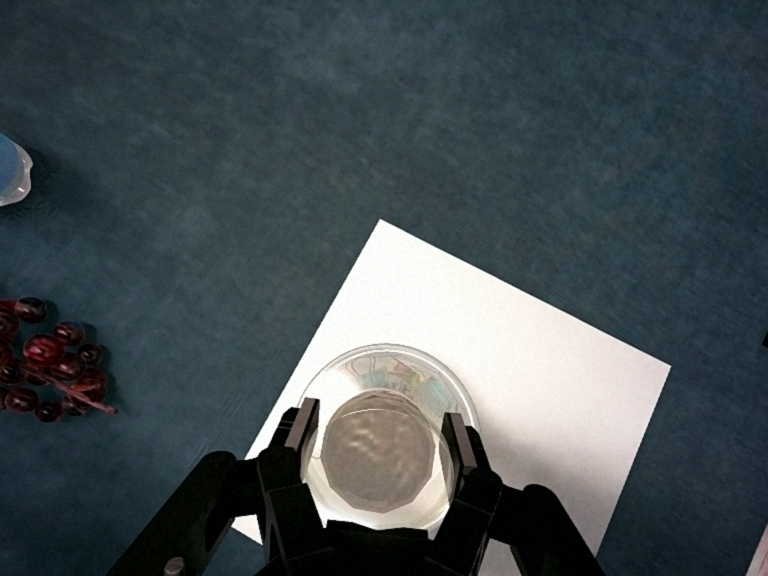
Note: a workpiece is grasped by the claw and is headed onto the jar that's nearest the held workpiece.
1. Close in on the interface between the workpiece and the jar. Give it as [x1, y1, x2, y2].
[230, 306, 500, 576]
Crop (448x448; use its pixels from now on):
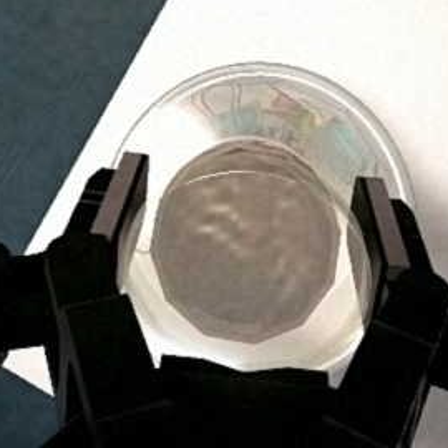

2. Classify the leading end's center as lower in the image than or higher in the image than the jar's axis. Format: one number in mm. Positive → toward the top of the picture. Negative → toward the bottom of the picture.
-2.7

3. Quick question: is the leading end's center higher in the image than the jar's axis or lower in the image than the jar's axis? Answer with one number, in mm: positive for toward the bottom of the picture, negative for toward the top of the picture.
2.7

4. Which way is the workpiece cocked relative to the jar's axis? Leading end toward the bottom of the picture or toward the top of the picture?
Up

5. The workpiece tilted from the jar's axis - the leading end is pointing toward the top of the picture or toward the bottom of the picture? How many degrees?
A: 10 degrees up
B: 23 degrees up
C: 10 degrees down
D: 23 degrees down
B
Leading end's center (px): (245, 266)
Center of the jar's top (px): (245, 241)
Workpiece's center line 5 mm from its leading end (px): (245, 279)
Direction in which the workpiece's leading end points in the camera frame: [0.00, -0.19, 0.98]
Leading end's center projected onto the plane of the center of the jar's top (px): (245, 251)
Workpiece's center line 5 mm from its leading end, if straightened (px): (245, 270)
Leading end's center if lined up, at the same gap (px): (245, 255)
